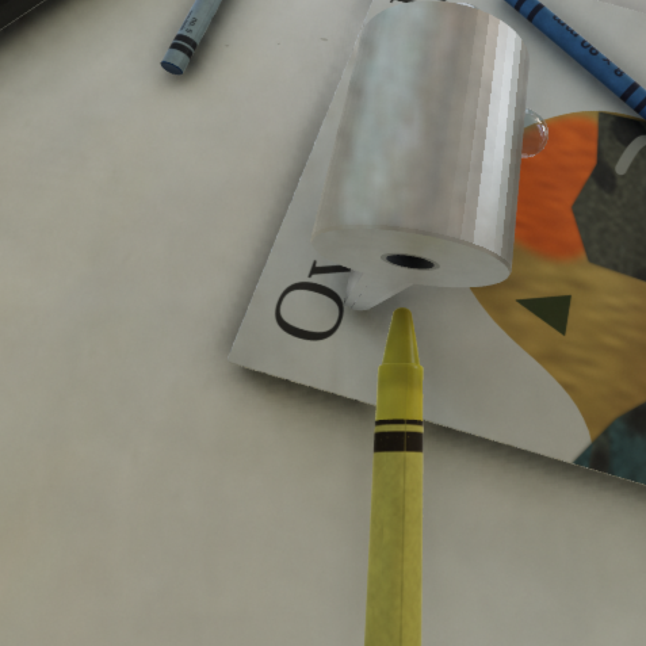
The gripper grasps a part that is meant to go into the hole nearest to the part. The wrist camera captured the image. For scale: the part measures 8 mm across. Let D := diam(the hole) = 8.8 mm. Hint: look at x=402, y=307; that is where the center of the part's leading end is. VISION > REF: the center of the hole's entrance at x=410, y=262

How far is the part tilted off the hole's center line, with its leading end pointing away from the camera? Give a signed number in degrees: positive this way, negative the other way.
+6

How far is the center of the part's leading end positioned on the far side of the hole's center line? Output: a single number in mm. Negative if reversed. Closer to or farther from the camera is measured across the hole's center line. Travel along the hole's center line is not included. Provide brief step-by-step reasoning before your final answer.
Leading end at x=402, y=307, hole at x=410, y=262
Gap along the axis ≈ 7.5 mm
Pushed straight in, it lands at x=409, y=267
Its miss has a component of 5.6 px further from the camera
Scale that way ≈ 1.31 px/mm
Offset = 5.6 / 1.31 = 4.3 mm
So: +4.3

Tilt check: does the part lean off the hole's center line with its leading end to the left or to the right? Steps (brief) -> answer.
Leading end at x=402, y=307
30 mm back along its center line: x=396, y=500
If it were straight, that would be at x=370, y=497
The difference has a component of 25.9 px to the right
At about 6.35 px/mm, that's 25.9 / 6.35 = 4.1 mm
Its rear end leans asin(4.1 / 30) = 8° that way, so its leading end points to the left
So: Left
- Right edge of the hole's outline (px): x=434, y=266
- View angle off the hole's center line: 76°
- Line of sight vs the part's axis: 75°
